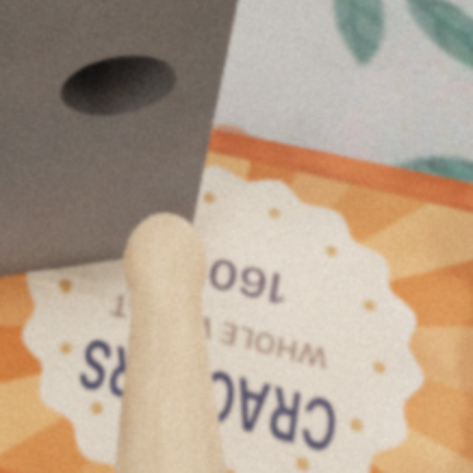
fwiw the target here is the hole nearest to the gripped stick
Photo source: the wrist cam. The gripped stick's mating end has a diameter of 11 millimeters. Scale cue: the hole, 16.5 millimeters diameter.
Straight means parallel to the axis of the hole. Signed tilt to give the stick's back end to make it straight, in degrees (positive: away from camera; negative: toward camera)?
+17°
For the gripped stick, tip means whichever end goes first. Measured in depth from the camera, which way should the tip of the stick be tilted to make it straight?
Toward the camera
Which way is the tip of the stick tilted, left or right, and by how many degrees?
Right, 8 degrees
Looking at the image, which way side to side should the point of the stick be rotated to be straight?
Left
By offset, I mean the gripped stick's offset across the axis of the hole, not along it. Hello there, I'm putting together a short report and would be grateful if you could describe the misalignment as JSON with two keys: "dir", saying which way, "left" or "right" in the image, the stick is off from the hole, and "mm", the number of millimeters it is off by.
{"dir": "right", "mm": 2.9}
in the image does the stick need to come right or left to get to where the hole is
left
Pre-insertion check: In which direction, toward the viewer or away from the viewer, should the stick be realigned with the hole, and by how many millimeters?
Toward the viewer, 5.8 mm
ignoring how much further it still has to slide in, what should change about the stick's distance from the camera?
make it closer
